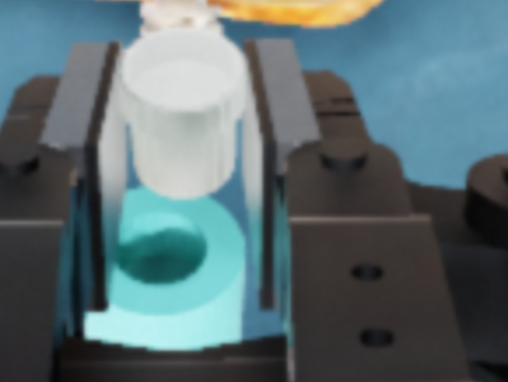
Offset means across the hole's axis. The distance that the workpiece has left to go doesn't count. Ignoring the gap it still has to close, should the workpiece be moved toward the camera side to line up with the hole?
No

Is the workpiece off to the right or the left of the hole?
It's off to the right.
